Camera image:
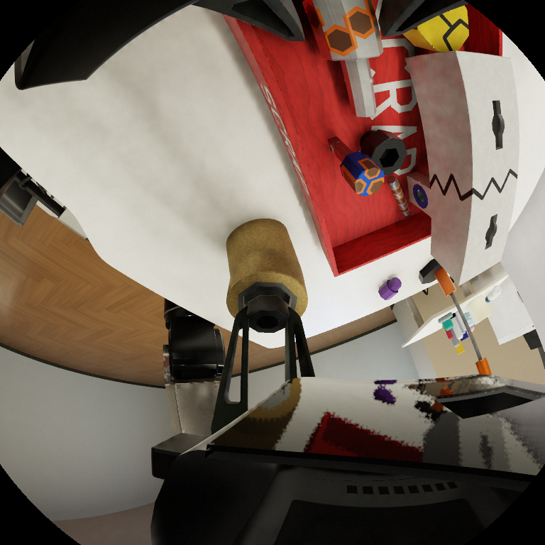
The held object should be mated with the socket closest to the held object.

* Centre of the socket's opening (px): (267, 304)
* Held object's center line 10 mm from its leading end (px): (267, 321)
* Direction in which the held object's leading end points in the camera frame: [-0.03, -0.68, 0.73]
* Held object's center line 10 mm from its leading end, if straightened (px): (267, 319)
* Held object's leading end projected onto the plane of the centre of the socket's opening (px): (267, 302)
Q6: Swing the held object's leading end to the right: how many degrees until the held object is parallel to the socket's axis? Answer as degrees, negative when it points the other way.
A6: 0
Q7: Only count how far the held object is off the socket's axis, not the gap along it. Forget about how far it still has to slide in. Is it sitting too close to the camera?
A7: Yes
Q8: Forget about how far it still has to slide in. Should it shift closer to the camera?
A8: No
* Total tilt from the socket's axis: 7°
